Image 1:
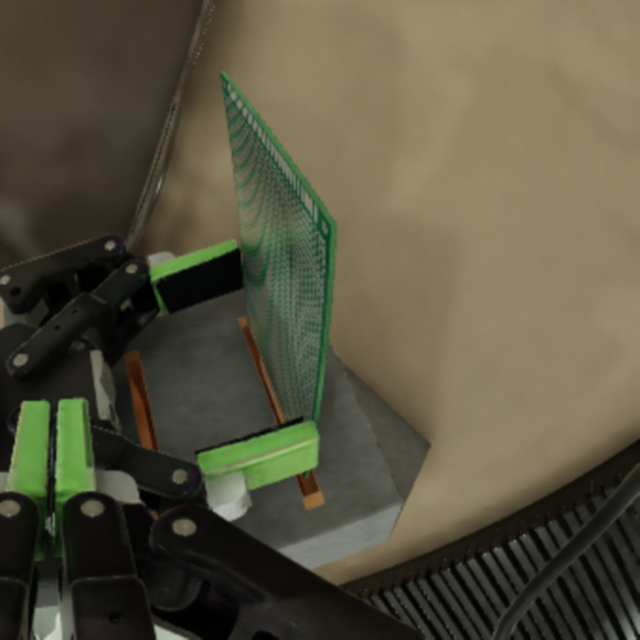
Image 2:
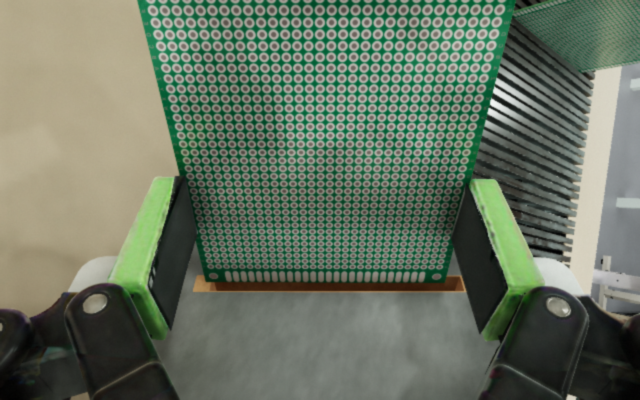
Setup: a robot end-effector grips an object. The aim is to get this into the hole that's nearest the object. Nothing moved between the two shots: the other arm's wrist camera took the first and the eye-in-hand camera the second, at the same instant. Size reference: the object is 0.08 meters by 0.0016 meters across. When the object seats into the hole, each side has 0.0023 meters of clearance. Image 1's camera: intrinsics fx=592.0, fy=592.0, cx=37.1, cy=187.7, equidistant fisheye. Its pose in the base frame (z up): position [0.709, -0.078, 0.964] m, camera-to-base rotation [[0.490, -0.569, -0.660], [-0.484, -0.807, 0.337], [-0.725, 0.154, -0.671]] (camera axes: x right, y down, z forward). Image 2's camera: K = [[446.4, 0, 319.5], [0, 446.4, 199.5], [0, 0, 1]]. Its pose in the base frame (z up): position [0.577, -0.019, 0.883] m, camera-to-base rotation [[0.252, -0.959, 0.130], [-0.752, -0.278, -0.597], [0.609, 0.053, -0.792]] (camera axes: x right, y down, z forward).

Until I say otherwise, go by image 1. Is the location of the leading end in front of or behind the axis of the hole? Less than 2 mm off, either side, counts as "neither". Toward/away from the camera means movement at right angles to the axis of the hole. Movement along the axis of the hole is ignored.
behind

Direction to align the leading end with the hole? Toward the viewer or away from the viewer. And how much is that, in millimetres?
4 mm toward

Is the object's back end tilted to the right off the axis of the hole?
yes

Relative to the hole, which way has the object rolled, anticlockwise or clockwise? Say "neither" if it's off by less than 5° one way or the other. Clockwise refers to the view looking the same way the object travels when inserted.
neither

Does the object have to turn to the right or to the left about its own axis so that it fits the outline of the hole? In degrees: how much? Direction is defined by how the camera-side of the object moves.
0°

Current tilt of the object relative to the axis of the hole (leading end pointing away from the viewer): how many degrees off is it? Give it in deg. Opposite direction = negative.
-1
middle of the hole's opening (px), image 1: [278, 401]
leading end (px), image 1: [276, 392]
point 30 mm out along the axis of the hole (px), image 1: [274, 359]
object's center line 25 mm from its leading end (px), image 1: [276, 355]
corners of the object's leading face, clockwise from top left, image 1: [246, 321], [250, 320], [308, 477], [304, 478]
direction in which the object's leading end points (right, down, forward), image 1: [0.28, 0.79, 0.54]
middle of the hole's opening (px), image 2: [336, 283]
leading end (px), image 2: [325, 280]
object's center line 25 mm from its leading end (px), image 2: [325, 225]
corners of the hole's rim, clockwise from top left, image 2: [212, 276], [460, 276], [464, 291], [209, 291]
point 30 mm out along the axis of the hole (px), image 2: [339, 220]
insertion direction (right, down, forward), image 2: [0.00, 0.74, 0.67]
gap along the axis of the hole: 1 mm
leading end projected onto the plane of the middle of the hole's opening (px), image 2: [324, 282]
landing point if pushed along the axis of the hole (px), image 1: [276, 393]
